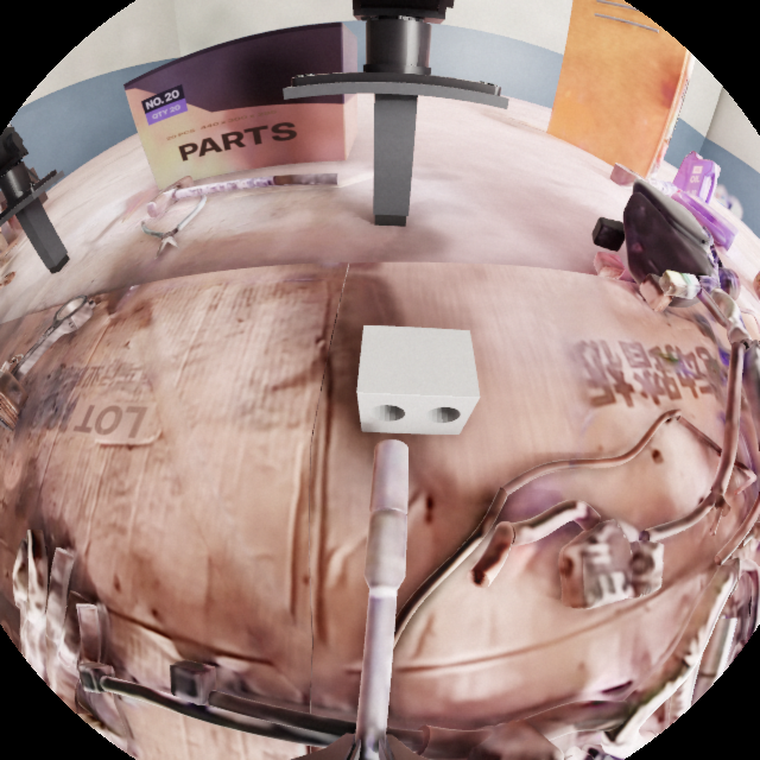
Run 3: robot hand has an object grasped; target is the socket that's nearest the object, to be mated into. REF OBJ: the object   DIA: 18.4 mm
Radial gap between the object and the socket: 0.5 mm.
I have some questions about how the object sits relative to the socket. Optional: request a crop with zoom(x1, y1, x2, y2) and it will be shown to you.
zoom(270, 350, 500, 580)
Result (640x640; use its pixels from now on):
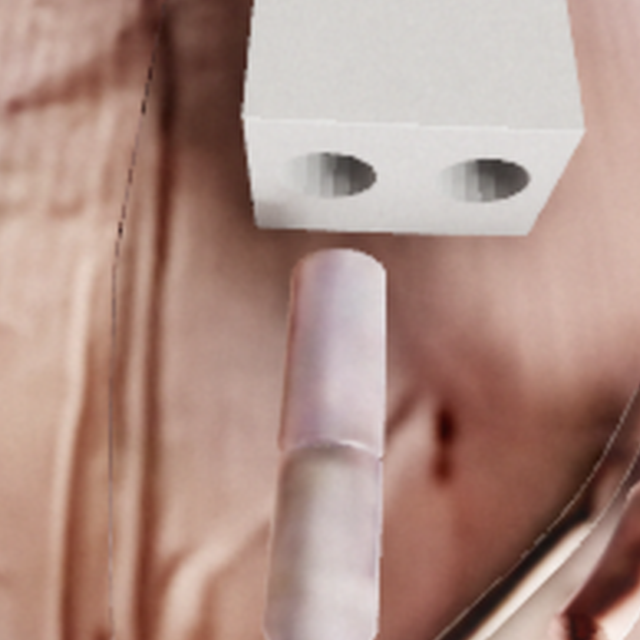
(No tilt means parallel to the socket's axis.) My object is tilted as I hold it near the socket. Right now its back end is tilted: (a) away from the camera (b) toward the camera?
b
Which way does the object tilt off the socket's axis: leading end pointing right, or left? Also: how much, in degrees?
right, 1°
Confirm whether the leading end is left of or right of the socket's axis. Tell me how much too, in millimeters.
right, 3 mm
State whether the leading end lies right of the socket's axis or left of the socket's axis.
right
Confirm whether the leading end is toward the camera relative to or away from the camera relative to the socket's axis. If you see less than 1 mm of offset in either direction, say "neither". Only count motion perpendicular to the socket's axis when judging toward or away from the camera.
away
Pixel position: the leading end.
(339, 272)
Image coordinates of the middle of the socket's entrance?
(327, 176)
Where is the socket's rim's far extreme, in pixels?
(327, 198)
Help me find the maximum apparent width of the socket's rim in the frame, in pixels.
100 px
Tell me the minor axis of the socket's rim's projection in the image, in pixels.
45 px
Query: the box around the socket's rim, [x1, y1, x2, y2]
[277, 152, 377, 198]
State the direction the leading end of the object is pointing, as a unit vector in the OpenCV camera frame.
[0.06, -0.71, 0.70]
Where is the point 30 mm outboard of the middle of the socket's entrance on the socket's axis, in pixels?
(321, 324)
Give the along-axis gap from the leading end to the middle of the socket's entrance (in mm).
16 mm
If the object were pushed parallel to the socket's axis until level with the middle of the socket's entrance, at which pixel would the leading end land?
(341, 199)
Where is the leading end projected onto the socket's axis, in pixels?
(324, 253)
